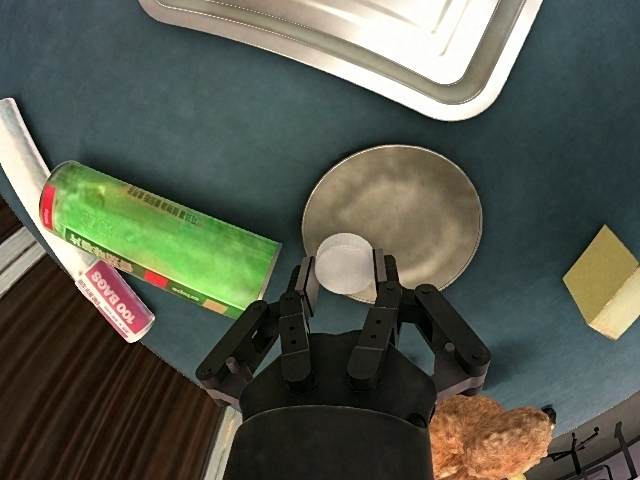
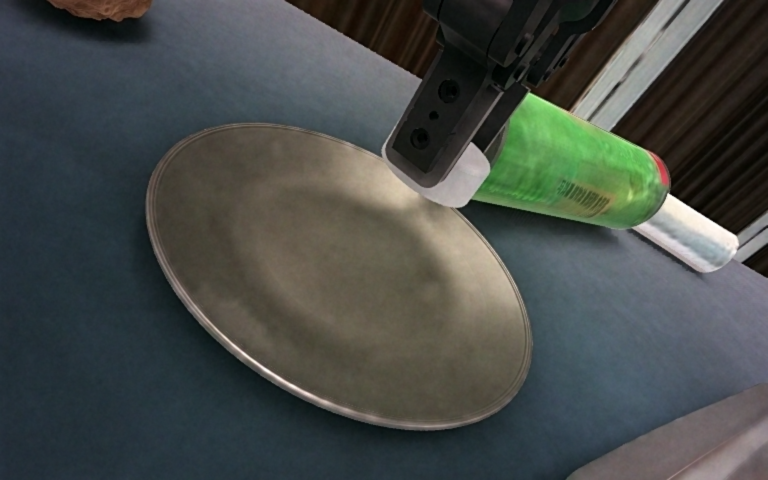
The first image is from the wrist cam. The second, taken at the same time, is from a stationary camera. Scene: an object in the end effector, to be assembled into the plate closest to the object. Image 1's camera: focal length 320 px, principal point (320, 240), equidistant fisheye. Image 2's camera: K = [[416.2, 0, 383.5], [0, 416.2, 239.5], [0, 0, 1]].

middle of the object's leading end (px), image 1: (345, 257)
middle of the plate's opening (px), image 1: (394, 236)
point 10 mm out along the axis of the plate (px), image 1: (395, 244)
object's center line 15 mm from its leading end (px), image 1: (344, 270)
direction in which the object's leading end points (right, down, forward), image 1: [0.11, -0.50, 0.86]
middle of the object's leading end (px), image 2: (425, 174)
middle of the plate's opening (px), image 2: (369, 234)
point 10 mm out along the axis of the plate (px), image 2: (383, 212)
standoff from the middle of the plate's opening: 15.5 mm
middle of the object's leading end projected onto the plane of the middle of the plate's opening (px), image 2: (405, 204)
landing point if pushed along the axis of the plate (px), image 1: (346, 245)
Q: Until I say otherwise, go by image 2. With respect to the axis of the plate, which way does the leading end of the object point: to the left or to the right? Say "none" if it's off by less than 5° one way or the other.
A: none
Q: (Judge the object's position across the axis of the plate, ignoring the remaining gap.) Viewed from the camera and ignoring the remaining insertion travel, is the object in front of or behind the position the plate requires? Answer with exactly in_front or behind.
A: behind
